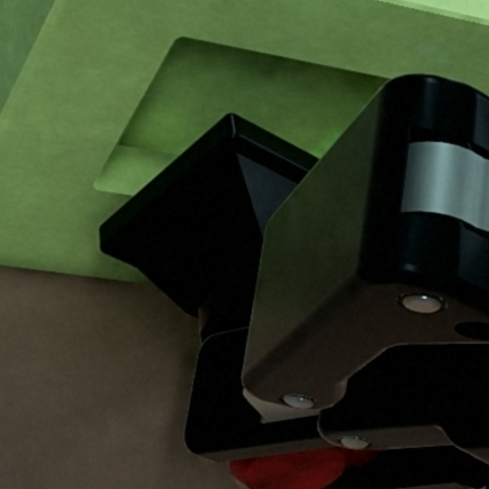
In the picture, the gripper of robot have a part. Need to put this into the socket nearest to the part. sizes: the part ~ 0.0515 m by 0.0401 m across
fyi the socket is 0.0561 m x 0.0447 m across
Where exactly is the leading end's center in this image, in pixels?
(259, 216)
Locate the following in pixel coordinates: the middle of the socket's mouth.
(263, 139)
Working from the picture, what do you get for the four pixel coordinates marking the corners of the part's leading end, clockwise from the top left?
(95, 225), (229, 106), (419, 208), (285, 311)
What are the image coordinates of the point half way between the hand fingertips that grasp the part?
(264, 424)
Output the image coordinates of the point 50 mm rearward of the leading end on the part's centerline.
(297, 430)
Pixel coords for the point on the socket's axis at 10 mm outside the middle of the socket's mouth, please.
(272, 177)
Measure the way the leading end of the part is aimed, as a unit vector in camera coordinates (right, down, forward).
[-0.14, -0.72, 0.68]
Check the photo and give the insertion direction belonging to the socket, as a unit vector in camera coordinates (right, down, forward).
[-0.17, -0.75, 0.64]
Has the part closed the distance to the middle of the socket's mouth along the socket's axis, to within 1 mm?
no
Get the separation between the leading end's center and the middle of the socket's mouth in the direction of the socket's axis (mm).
10.1 mm
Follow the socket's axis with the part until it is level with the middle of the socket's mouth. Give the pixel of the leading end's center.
(251, 177)
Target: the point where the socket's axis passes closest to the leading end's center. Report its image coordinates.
(272, 178)
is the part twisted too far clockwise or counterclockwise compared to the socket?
clockwise
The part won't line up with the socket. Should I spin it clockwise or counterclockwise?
Spin it 17° counterclockwise.
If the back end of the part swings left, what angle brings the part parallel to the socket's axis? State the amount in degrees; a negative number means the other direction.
-2
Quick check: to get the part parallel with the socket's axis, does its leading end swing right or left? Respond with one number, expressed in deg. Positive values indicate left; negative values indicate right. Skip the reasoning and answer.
2
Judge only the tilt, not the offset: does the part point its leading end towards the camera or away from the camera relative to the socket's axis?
away
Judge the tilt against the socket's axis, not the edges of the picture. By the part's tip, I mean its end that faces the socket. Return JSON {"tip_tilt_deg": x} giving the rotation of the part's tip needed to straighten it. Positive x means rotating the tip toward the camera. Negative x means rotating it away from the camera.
{"tip_tilt_deg": 3}
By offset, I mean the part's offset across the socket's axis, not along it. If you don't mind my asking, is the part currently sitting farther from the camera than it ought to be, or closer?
farther
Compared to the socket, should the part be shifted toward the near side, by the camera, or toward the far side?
Toward the near side, 11.2 mm.
